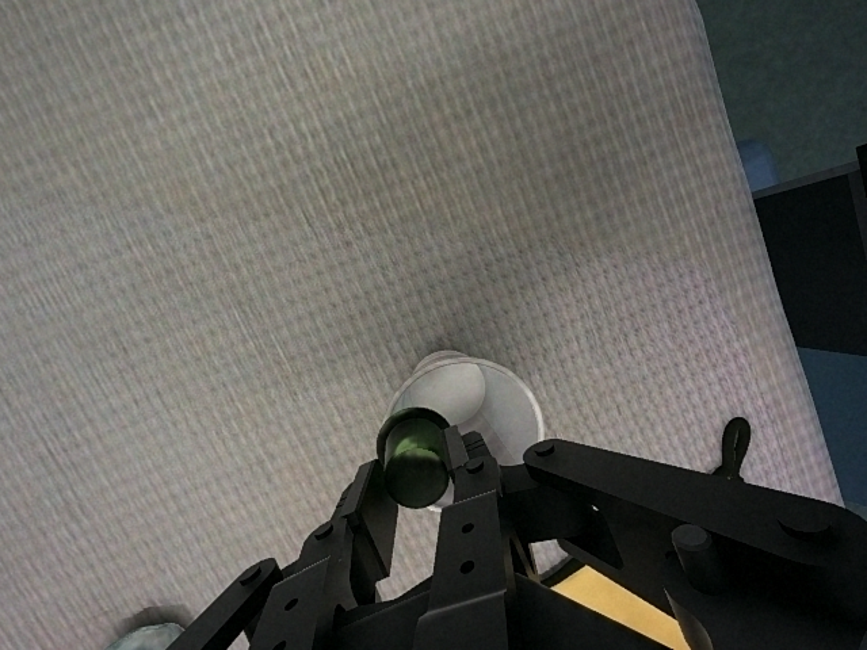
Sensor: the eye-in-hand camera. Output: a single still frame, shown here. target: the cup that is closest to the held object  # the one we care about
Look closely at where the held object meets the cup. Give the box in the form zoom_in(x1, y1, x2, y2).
zoom_in(250, 210, 640, 600)
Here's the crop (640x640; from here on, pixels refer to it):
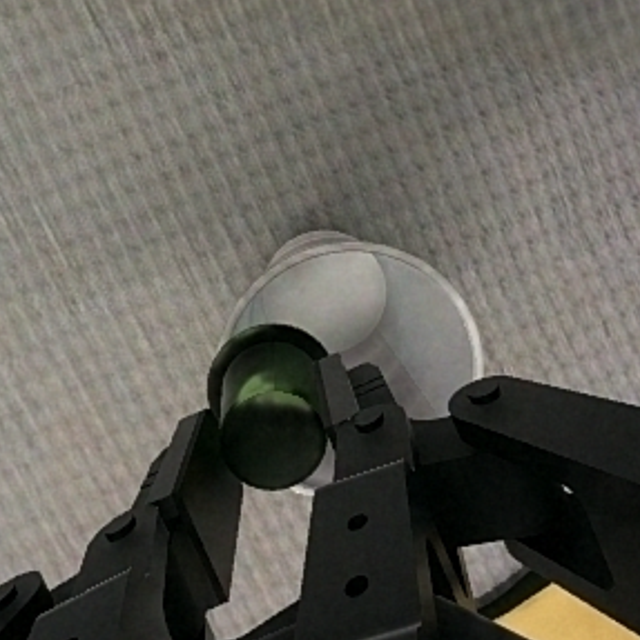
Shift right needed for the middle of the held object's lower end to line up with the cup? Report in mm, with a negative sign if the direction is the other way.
+21.1
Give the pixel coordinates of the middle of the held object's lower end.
[272, 385]
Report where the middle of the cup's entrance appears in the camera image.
[350, 375]
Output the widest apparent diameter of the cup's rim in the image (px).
251
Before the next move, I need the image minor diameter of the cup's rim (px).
239
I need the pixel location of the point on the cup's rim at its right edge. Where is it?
[473, 352]
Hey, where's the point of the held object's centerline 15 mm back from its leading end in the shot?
[273, 412]
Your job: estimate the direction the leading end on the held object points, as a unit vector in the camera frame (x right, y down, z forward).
[-0.06, -0.09, 0.99]
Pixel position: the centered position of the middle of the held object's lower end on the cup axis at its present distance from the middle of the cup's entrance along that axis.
[352, 381]
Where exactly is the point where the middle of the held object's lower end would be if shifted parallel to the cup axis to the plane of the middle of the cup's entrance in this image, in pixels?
[272, 379]
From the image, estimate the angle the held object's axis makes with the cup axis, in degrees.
0
